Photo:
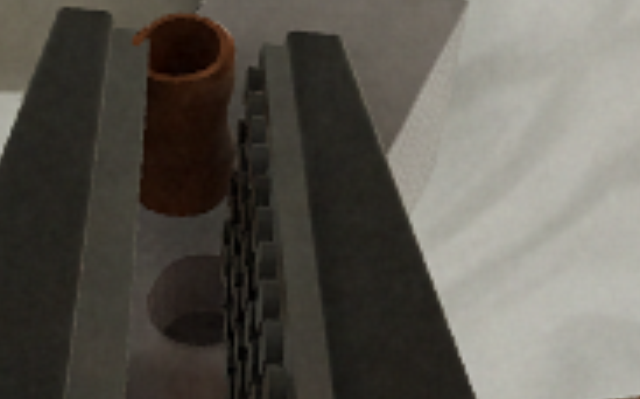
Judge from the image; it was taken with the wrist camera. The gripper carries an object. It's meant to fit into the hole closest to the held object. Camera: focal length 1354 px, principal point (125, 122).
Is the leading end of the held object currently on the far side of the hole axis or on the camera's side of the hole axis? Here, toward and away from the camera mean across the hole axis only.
far side
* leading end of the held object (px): (184, 185)
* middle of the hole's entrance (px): (204, 299)
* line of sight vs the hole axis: 32°
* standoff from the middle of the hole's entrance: 15.5 mm
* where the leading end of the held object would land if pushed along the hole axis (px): (186, 283)
